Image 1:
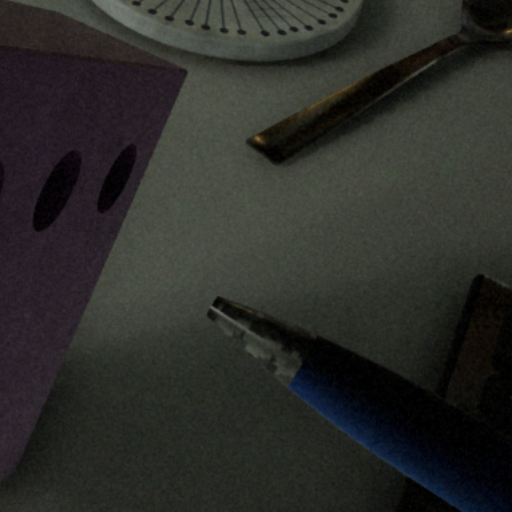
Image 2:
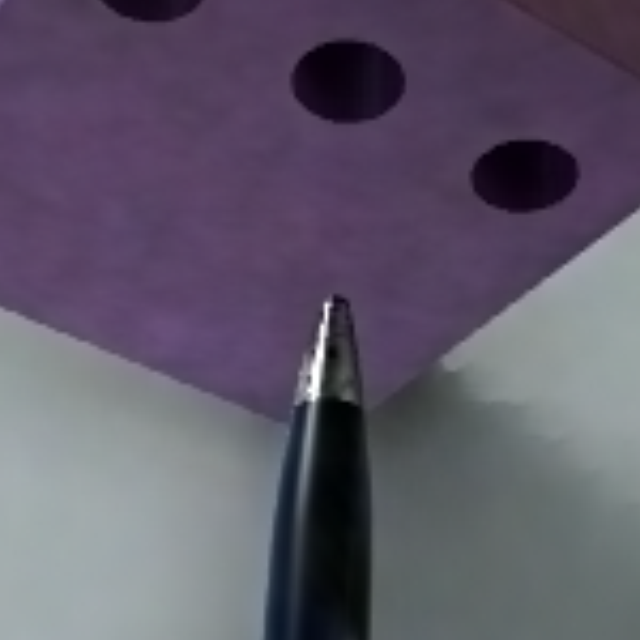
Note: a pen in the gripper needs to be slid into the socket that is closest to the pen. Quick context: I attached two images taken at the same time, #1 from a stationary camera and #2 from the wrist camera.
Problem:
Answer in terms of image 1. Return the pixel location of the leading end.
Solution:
(212, 305)
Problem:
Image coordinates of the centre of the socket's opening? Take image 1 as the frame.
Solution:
(57, 190)
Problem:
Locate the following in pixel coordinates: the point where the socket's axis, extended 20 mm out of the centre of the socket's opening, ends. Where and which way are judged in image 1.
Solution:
(177, 252)
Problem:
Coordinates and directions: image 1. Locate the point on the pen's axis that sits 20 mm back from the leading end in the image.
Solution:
(338, 383)
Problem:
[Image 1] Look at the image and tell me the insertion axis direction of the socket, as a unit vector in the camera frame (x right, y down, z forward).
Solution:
[-0.85, -0.42, 0.32]
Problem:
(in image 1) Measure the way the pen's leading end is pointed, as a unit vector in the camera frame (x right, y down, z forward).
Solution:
[-0.83, -0.49, 0.26]
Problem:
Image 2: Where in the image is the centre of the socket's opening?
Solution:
(347, 82)
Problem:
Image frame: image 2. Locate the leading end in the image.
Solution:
(335, 303)
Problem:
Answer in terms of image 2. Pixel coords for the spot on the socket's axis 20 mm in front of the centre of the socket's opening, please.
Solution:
(341, 218)
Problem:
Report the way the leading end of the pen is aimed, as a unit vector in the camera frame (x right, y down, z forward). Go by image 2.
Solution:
[0.06, -0.94, 0.33]
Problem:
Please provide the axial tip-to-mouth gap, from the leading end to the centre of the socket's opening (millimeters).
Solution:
27.0
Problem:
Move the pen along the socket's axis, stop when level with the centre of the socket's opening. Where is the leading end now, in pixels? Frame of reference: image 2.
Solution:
(343, 120)
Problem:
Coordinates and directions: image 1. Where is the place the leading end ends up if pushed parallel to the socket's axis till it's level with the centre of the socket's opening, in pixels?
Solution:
(52, 221)
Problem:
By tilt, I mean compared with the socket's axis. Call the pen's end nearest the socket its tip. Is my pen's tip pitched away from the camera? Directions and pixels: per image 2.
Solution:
No.
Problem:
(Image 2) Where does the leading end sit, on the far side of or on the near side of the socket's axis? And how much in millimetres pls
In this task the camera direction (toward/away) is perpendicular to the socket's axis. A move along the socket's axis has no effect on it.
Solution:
6.2 mm to the far side
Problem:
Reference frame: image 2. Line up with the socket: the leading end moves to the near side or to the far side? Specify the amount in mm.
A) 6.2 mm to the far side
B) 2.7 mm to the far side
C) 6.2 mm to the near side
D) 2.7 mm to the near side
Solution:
C
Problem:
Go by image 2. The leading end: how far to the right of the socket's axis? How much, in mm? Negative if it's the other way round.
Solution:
-0.3
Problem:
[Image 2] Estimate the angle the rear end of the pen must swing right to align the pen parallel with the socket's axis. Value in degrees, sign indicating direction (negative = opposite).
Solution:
0
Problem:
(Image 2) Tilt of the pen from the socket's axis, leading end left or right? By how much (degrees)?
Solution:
0 degrees
